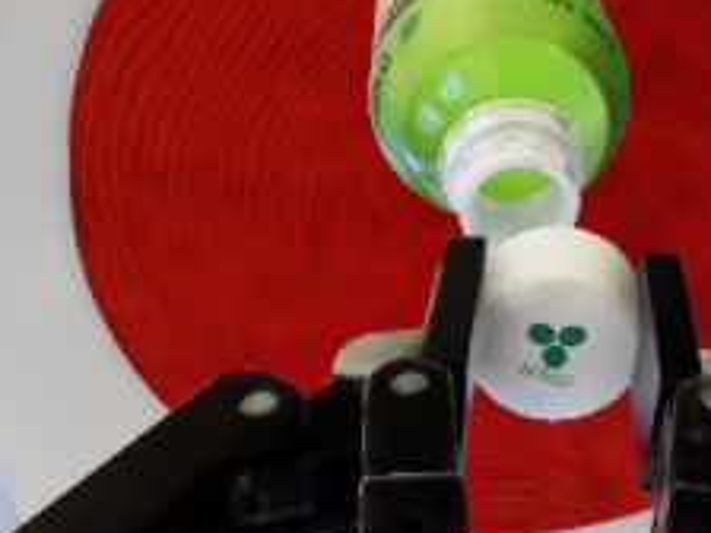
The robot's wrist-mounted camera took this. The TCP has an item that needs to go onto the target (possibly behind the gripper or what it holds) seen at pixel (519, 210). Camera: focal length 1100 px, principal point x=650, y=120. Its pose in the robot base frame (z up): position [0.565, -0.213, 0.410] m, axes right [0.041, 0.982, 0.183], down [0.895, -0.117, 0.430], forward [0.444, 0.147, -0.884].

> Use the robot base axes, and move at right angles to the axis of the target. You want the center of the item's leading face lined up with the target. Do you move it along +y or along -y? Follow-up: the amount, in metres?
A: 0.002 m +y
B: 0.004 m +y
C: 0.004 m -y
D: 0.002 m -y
C

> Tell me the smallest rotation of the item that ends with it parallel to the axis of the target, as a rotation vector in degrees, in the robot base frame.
[-7, 2, 0]

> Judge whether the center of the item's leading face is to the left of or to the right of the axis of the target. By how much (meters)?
Right, 0.004 m

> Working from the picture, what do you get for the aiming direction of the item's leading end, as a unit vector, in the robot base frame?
[0.03, 0.12, -0.99]
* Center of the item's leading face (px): x=556, y=294
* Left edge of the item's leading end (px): x=474, y=305
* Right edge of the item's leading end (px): x=638, y=284
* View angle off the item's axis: 33.6°
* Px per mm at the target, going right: 4.8
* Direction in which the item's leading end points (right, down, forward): [-0.07, -0.42, 0.91]
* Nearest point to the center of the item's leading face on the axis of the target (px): x=533, y=303
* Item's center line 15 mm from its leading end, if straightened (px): x=566, y=345
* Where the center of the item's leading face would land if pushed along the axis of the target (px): x=539, y=203
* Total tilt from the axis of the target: 6.9°
